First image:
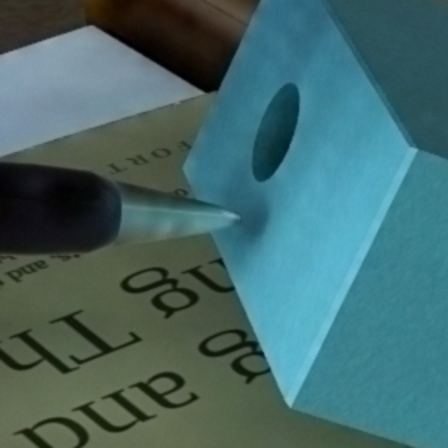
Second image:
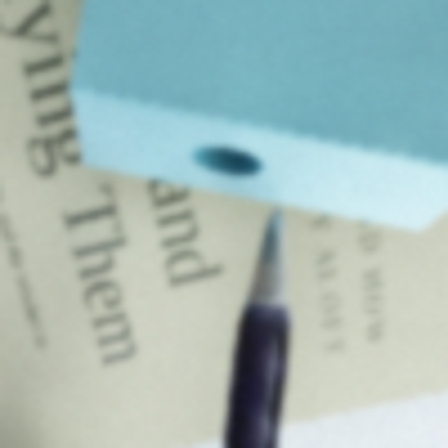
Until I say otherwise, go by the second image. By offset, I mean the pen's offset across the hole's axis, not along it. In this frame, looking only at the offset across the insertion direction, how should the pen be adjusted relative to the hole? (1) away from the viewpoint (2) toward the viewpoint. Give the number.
2
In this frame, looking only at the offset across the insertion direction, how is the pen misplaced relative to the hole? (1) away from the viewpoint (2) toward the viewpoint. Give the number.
1
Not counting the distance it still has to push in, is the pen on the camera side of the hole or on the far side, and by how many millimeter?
On the far side, 8.1 mm.
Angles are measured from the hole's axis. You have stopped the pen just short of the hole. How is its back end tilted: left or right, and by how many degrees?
Right, 6°
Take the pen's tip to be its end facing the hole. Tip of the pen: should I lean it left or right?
Right.
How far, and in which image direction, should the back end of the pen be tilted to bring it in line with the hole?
6° to the left
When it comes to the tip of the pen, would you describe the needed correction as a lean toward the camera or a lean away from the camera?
Away
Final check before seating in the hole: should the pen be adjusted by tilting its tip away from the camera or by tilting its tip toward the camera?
It should be adjusted by tilting its tip 14° away from the camera.
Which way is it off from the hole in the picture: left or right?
Right
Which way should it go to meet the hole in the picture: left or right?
Left
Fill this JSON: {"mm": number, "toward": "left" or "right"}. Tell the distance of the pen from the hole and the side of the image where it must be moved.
{"mm": 9.3, "toward": "left"}
